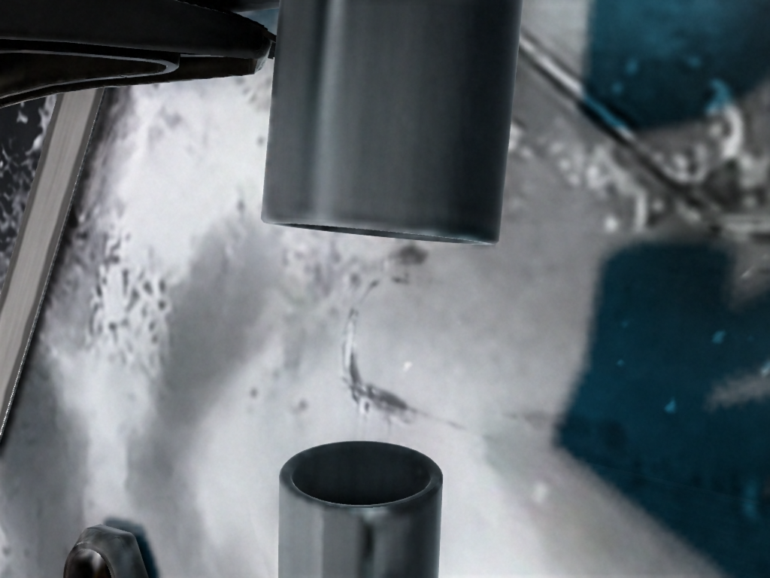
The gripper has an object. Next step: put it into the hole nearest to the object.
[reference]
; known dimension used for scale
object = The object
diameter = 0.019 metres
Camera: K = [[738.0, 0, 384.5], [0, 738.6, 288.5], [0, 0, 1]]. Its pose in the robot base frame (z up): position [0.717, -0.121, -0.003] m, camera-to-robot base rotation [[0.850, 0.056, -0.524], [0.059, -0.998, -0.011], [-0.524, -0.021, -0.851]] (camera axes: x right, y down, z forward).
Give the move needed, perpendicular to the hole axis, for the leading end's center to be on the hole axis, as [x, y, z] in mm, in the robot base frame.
[-1.5, 0.1, -1.3]

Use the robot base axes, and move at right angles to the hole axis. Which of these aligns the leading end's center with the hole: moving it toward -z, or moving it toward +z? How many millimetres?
1.3 mm -z

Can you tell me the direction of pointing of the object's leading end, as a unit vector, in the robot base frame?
[0.05, 0.99, 0.13]

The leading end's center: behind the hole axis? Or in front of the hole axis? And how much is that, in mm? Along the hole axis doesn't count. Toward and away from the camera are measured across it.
Hard to tell from this view: probably between 4.0 mm in front and 15.0 mm behind. I'd look again from closer, or from another side.

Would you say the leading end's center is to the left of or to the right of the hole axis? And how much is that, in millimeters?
0.6 mm right

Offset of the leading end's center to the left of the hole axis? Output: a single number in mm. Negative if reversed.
-0.6

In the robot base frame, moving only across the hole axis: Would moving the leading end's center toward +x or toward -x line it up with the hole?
-x

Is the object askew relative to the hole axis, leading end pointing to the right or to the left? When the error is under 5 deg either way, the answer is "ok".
ok

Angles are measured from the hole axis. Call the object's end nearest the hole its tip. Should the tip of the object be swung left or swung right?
It should be swung right.

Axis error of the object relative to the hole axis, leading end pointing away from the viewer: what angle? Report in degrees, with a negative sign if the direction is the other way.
-6

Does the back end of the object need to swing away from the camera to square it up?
No
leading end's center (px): (361, 468)
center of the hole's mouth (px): (379, 233)
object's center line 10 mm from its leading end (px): (359, 548)
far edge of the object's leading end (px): (363, 439)
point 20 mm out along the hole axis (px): (363, 401)
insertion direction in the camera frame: [0.10, -0.99, -0.05]
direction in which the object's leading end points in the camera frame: [0.03, -0.99, -0.15]
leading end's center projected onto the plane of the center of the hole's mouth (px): (384, 233)
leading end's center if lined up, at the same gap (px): (357, 463)
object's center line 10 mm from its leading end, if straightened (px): (353, 551)
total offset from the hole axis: 2.0 mm
